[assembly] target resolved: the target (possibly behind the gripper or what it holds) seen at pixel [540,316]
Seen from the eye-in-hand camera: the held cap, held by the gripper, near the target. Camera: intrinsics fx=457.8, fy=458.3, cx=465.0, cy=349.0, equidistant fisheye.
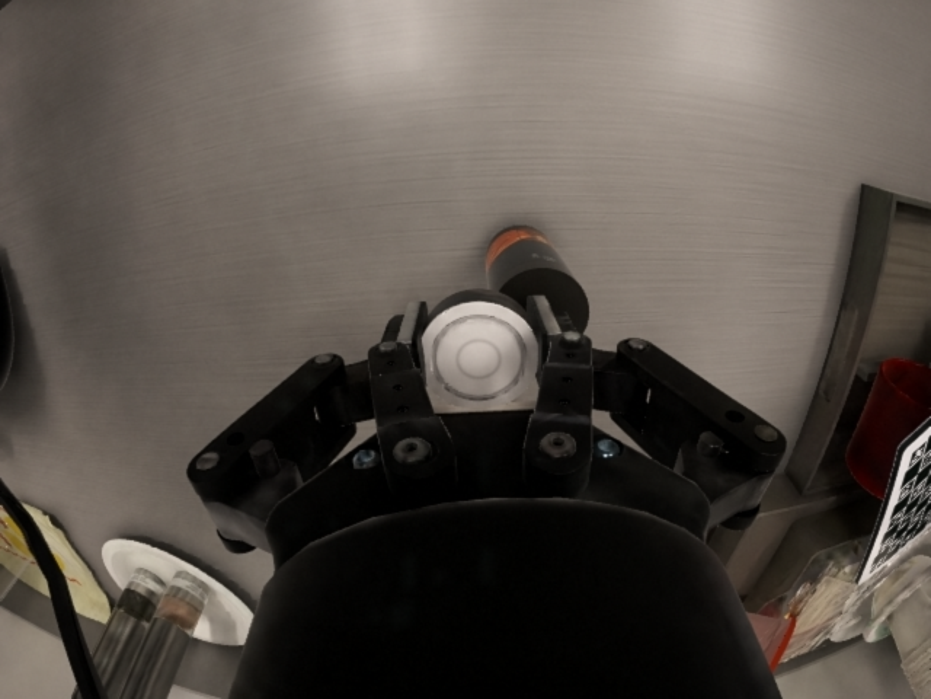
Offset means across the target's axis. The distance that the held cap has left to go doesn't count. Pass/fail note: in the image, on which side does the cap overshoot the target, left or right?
Left
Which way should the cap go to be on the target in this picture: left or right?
right
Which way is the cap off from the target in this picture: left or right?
left
